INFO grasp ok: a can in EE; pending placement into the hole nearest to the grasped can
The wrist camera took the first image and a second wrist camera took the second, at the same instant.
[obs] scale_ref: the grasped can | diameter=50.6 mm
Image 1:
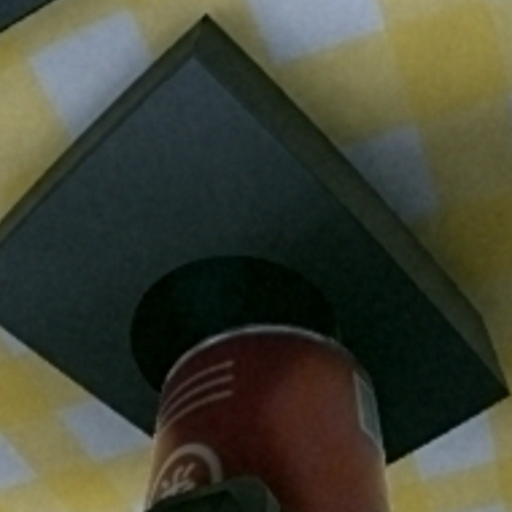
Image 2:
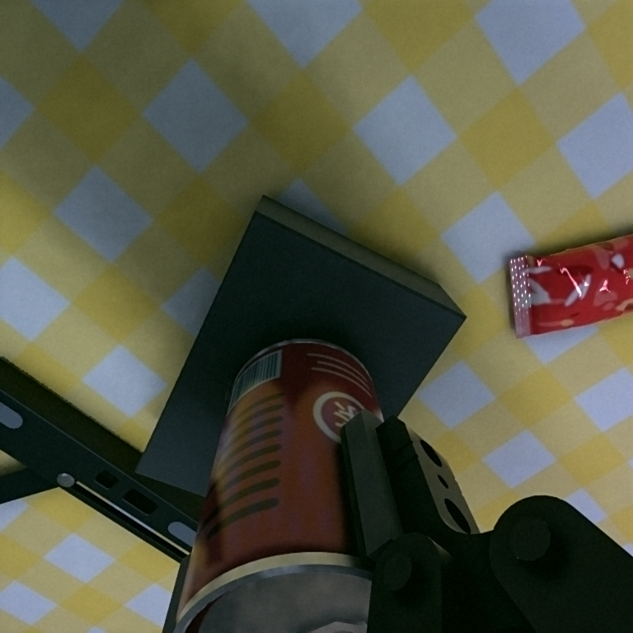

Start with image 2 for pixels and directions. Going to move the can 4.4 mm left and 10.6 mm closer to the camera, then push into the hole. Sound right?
No. That move goes the wrong way. Move the can 4.4 mm left and 10.6 mm farther from the camera. Then push it straight in.

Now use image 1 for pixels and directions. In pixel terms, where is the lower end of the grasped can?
[267, 405]

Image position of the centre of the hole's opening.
[234, 345]

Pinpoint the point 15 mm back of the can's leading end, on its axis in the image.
[267, 452]

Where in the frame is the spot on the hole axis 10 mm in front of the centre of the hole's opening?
[233, 372]

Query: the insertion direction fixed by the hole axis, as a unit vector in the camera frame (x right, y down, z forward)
[0.03, -0.63, 0.78]

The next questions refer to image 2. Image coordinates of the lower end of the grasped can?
[303, 400]

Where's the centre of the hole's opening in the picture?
[291, 405]

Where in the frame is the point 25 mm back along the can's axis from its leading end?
[304, 446]

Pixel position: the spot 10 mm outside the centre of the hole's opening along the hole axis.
[291, 421]

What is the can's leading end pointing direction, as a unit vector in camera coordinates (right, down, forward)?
[-0.04, -0.39, 0.92]

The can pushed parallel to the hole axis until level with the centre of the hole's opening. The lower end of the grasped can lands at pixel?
[303, 382]

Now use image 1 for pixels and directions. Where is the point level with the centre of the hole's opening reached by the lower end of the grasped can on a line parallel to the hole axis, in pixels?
[268, 371]

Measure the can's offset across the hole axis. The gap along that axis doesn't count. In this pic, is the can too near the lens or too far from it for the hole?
Too far

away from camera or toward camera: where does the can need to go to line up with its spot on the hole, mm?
toward camera, 7.7 mm
